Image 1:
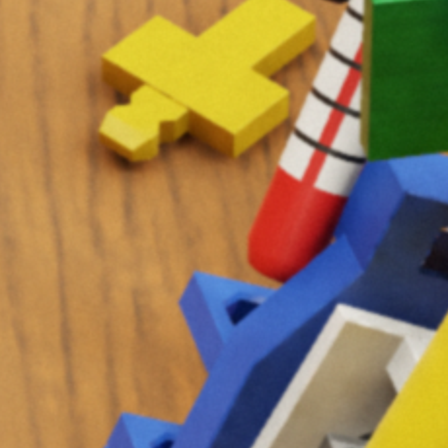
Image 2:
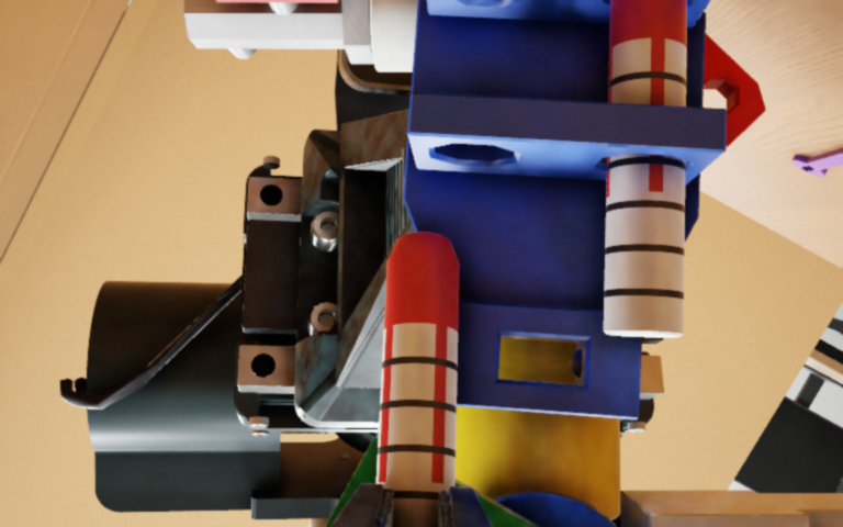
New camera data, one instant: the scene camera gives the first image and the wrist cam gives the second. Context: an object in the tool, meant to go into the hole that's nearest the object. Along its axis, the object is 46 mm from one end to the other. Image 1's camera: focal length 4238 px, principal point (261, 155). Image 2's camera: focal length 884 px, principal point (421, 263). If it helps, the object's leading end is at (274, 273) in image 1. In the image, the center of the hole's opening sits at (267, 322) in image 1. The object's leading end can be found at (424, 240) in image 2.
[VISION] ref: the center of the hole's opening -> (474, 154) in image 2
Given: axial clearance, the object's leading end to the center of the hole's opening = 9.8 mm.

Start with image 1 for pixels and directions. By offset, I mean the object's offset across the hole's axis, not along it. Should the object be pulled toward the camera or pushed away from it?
pushed
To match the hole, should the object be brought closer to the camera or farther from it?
Farther
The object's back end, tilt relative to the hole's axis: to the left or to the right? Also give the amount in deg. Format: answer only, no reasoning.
4.9° left
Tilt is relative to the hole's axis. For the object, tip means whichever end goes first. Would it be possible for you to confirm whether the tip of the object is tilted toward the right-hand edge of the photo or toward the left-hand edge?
It is tilted toward the right-hand edge.
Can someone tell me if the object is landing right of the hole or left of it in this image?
It's landing left of it.
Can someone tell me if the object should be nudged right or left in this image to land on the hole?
It should be nudged right.
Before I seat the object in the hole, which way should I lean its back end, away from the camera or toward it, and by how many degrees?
Toward the camera, by 12.5 degrees.
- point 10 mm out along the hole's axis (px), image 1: (305, 254)
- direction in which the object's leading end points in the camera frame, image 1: [-0.39, 0.90, 0.21]
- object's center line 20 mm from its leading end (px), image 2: (418, 398)
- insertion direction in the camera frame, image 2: [0.06, -0.99, 0.11]
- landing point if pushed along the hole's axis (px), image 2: (428, 163)
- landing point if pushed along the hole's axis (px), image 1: (237, 341)
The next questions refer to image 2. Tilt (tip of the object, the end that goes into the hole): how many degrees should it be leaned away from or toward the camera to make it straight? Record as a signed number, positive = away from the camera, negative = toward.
-13.4°
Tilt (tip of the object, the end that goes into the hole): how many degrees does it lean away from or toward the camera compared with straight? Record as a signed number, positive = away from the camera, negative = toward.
13.4°
